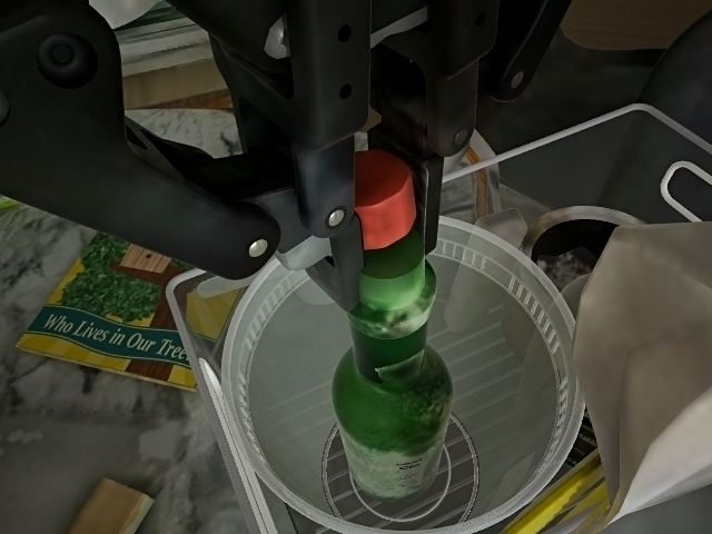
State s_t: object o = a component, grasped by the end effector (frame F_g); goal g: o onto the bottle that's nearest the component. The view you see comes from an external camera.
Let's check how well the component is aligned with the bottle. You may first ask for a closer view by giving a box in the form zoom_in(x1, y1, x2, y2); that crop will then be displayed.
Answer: zoom_in(280, 130, 450, 300)
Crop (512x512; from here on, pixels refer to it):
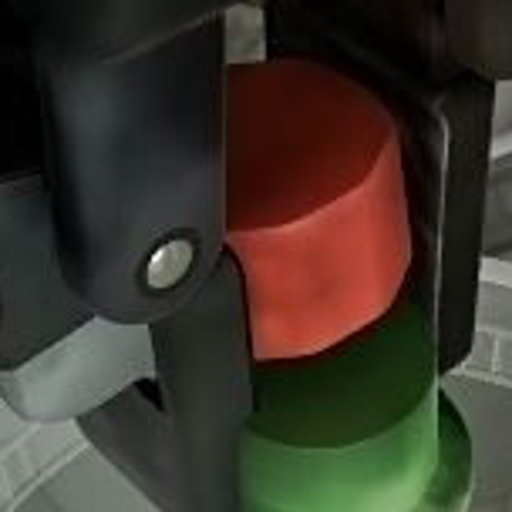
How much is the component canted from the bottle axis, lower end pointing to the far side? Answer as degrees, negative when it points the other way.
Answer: -6
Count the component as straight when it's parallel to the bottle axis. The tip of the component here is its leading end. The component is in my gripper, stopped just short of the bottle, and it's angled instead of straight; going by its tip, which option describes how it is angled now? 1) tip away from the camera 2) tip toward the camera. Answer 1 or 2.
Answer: 2
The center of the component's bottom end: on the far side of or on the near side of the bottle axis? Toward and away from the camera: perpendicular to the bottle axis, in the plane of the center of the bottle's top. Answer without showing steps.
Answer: far side
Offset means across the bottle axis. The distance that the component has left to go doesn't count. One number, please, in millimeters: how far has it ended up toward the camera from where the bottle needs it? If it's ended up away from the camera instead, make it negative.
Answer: -8.3 mm
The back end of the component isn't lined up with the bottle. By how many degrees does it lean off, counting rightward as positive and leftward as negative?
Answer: -5°
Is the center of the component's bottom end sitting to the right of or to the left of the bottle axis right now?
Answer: left
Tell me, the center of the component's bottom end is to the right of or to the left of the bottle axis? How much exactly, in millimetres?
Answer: left, 3.3 mm
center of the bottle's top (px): (318,354)
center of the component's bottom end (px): (275,269)
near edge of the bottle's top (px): (324,451)
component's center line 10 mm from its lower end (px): (258,180)
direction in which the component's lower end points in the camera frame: [0.16, 0.68, 0.72]
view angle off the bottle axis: 39°
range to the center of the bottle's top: 13.0 cm
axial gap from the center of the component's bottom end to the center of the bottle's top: 2.2 mm
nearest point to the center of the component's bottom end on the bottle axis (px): (317,338)
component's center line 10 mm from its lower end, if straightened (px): (269,187)
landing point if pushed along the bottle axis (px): (276,285)
